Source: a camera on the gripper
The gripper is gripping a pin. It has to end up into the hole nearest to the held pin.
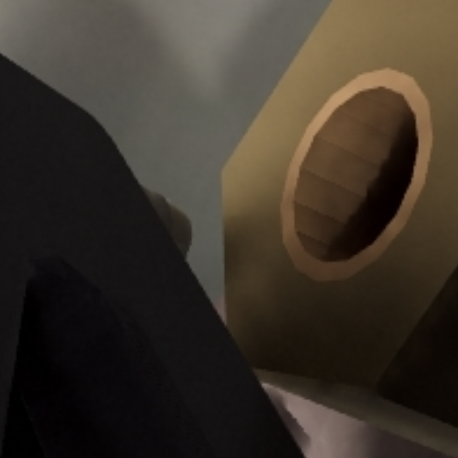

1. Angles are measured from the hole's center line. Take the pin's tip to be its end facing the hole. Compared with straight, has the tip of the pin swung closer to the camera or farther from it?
farther

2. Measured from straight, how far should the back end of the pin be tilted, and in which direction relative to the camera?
17°, away from the camera

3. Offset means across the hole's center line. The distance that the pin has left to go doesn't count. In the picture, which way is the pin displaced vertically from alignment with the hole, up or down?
Down

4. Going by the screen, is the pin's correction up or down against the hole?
The correction is up on the screen.

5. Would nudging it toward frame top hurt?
No

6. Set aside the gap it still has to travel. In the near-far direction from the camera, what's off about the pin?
It's too far from the camera.
